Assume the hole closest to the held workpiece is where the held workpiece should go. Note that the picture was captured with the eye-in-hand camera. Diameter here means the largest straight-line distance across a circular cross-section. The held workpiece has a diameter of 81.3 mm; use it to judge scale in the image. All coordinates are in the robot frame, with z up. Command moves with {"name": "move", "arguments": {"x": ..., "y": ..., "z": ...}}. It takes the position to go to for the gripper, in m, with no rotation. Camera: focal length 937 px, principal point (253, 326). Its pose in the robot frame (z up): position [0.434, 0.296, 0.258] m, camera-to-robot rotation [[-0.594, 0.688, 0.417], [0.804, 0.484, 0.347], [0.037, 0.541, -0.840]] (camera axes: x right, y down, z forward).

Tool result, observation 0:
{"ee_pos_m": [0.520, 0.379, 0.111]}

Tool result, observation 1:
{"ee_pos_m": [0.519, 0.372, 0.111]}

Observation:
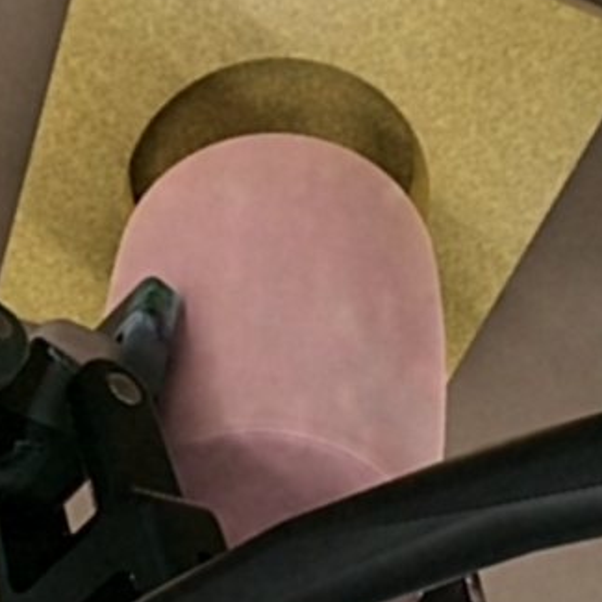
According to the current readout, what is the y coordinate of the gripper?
0.372

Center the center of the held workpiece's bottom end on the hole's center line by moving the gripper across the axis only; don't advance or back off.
{"name": "move", "arguments": {"x": 0.510, "y": 0.367, "z": 0.111}}

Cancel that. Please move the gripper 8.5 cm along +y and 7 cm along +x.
{"name": "move", "arguments": {"x": 0.589, "y": 0.457, "z": 0.111}}

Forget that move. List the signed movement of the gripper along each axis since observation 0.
[-0.001, -0.007, 0.000]
